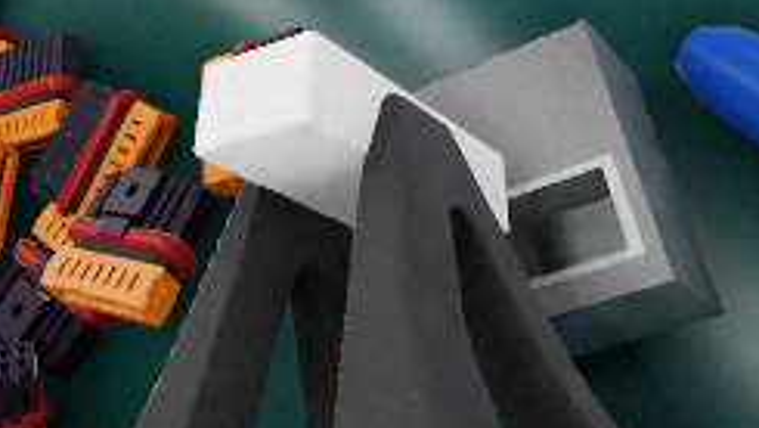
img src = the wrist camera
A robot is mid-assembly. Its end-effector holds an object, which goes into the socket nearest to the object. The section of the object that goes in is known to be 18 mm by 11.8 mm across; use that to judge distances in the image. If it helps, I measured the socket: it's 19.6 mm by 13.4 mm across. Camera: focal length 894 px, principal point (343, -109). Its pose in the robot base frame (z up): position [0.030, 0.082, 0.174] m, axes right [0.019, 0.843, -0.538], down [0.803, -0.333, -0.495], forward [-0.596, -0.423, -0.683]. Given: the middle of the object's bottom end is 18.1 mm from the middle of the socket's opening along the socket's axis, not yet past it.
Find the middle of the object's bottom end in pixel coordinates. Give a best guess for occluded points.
(456, 206)

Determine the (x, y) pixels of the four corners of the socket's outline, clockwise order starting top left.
(495, 203), (601, 165), (629, 248), (515, 284)

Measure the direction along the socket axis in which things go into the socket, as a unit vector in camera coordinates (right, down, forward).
[0.54, 0.49, 0.68]

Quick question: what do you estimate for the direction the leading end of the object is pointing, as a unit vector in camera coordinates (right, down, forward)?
[0.60, 0.51, 0.62]

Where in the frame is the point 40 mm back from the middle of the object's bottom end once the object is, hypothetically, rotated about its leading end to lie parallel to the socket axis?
(309, 123)

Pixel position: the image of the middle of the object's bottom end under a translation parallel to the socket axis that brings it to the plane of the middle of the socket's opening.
(505, 233)

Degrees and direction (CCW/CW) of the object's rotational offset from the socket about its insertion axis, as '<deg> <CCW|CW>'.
9 CW

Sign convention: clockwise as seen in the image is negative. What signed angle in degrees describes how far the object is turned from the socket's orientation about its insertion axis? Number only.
-9

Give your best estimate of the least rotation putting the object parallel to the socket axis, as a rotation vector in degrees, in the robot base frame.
[-4, 3, 0]

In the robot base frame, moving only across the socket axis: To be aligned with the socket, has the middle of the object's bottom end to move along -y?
No

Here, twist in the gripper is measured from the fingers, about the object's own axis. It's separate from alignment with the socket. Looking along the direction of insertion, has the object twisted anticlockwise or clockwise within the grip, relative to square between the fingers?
clockwise

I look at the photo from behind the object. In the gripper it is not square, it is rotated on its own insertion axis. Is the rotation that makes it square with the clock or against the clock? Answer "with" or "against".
against

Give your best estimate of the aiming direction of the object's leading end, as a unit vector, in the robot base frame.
[0.05, 0.07, -1.00]

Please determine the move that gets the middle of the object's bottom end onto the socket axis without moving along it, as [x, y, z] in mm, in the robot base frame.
[0.1, 9.4, 0.0]

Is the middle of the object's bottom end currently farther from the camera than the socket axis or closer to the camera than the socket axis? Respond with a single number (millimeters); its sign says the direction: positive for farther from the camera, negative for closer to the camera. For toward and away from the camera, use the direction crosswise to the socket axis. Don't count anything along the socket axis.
7

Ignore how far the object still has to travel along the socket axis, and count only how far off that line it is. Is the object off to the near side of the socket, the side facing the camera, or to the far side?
far

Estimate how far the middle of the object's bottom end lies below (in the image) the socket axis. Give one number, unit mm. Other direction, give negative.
6

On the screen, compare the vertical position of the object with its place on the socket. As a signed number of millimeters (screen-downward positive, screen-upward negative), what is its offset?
+6 mm

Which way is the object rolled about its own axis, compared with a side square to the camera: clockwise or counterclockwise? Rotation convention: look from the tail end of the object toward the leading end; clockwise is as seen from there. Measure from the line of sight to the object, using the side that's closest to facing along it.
Counterclockwise

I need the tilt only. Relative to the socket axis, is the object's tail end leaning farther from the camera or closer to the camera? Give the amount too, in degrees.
Farther, 5 deg

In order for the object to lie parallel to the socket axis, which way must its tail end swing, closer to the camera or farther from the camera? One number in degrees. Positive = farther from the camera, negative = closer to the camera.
-5

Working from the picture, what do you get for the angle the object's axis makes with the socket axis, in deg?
5 deg
